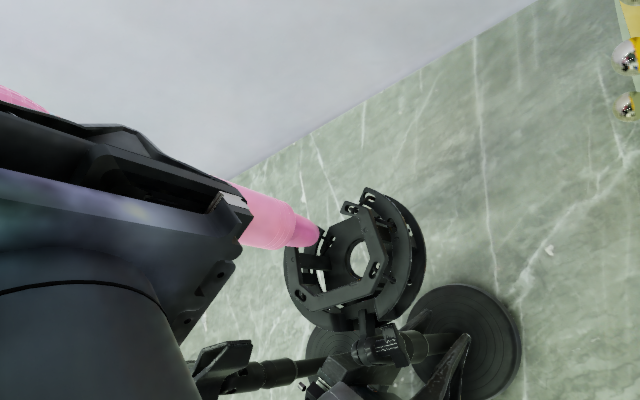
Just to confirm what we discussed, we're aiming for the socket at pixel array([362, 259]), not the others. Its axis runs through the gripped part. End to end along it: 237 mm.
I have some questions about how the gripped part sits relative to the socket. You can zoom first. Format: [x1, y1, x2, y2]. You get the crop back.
[210, 160, 430, 380]
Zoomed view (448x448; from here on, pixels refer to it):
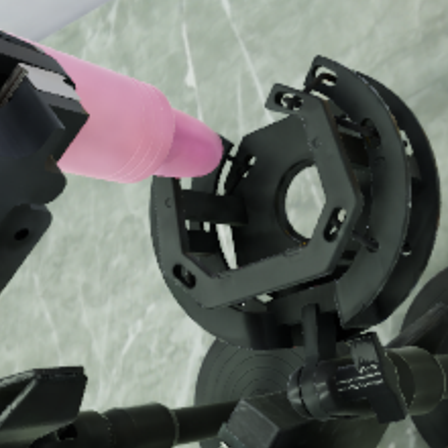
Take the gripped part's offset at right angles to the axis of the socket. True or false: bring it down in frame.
True
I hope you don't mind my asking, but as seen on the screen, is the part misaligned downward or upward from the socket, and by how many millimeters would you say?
Upward, 8.5 mm
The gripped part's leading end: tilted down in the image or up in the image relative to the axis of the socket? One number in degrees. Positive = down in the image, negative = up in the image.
1
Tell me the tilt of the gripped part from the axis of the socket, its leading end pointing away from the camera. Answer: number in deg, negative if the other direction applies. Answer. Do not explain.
0
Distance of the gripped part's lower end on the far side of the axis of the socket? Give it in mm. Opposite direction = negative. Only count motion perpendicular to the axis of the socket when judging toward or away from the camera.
17.9
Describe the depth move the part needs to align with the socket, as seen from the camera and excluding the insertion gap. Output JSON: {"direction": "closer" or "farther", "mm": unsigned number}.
{"direction": "closer", "mm": 17.9}
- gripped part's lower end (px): [205, 152]
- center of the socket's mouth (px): [309, 201]
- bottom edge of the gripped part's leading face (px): [199, 176]
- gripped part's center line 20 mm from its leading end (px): [168, 142]
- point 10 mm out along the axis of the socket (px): [295, 198]
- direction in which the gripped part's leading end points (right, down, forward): [0.59, 0.23, 0.77]
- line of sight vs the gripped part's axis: 39°
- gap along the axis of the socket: 45.4 mm
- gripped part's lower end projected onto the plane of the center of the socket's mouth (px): [275, 170]
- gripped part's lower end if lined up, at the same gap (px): [240, 187]
